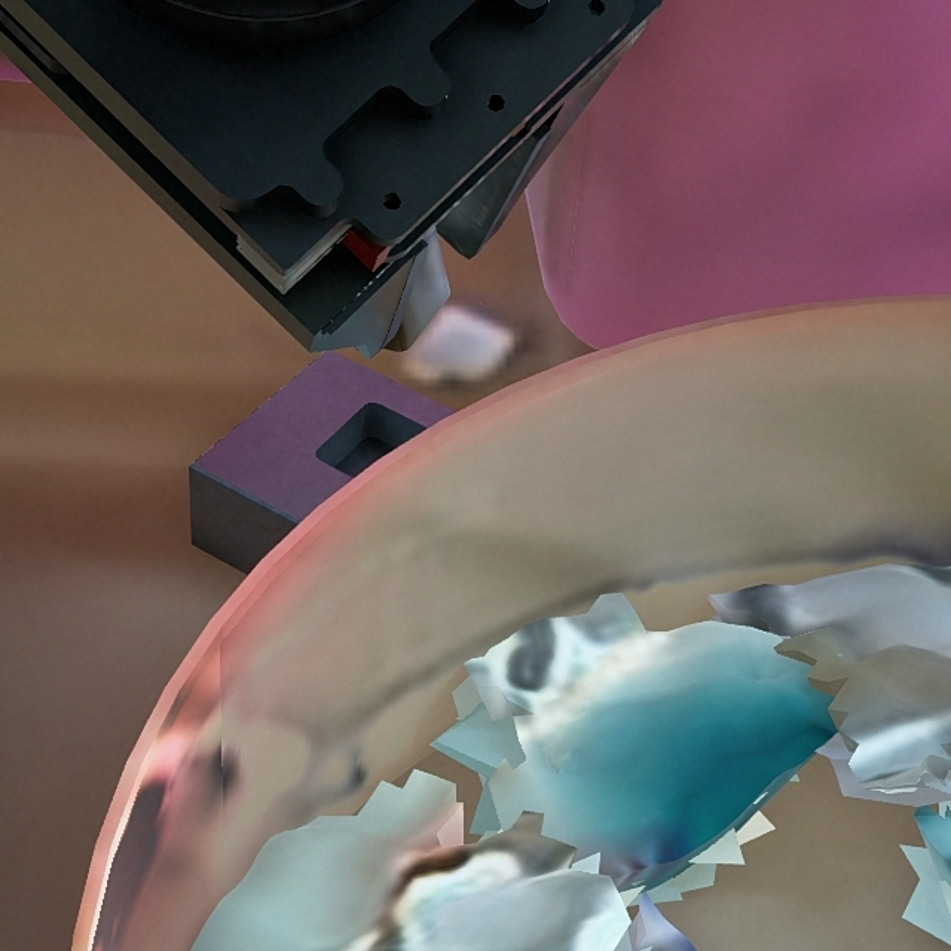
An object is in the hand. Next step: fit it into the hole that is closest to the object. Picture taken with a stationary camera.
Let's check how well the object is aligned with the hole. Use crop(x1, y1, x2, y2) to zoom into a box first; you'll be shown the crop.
crop(230, 230, 640, 640)
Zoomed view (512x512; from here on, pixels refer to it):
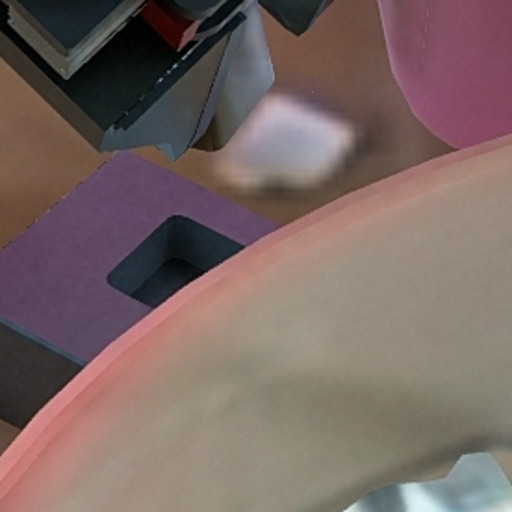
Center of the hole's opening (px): [198, 276]
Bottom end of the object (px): [187, 101]
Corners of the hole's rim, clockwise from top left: [97, 280], [175, 211], [298, 272], [222, 344]
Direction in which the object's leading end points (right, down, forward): [0.16, 0.77, 0.62]
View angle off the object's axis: 57°
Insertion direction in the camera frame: [-0.06, 0.73, 0.68]

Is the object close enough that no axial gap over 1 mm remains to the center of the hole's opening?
No
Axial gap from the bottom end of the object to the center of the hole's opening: 33.4 mm
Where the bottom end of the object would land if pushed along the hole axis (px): [179, 272]
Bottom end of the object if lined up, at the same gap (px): [207, 105]

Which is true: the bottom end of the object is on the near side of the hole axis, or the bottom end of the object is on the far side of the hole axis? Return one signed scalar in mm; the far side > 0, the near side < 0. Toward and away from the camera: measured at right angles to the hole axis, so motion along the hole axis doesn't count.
0.6

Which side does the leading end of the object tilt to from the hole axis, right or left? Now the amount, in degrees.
Right, 13°

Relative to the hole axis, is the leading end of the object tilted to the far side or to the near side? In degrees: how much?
Near side, 4°

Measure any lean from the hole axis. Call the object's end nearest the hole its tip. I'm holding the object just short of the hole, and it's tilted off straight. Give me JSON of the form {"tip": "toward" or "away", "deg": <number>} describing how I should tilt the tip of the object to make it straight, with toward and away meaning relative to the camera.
{"tip": "away", "deg": 4}

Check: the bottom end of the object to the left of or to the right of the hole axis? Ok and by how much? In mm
Left, 2.9 mm

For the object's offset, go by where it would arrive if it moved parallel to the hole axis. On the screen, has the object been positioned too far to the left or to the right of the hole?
It has been positioned too far to the left.

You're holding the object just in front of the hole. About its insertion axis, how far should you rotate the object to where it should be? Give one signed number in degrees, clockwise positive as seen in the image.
+3°

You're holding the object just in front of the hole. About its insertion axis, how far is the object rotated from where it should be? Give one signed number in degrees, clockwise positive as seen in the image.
-3°
